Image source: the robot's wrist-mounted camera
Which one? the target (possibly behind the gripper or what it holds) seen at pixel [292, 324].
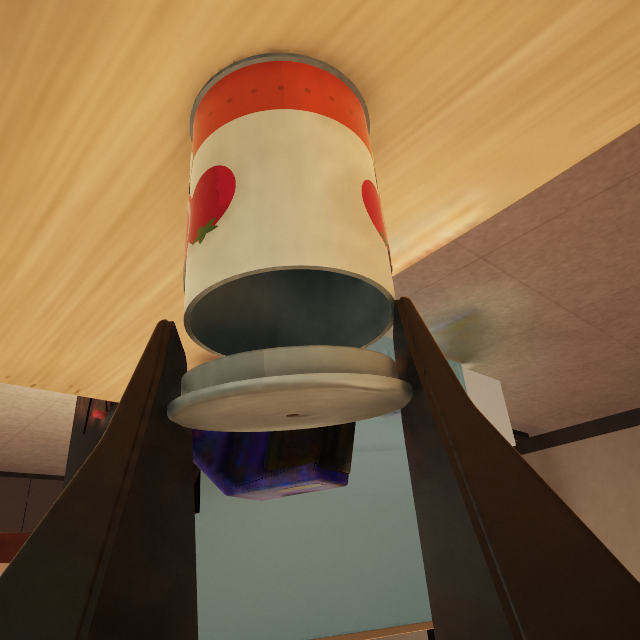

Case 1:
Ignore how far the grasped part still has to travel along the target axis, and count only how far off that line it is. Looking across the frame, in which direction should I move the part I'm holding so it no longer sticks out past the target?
To the right.
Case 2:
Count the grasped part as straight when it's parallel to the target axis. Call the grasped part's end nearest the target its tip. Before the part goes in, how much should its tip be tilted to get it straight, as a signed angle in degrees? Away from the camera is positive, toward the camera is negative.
+8°
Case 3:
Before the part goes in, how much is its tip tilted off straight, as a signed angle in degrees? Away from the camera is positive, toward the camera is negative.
-8°
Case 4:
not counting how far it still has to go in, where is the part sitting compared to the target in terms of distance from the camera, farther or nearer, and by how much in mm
nearer, 2 mm
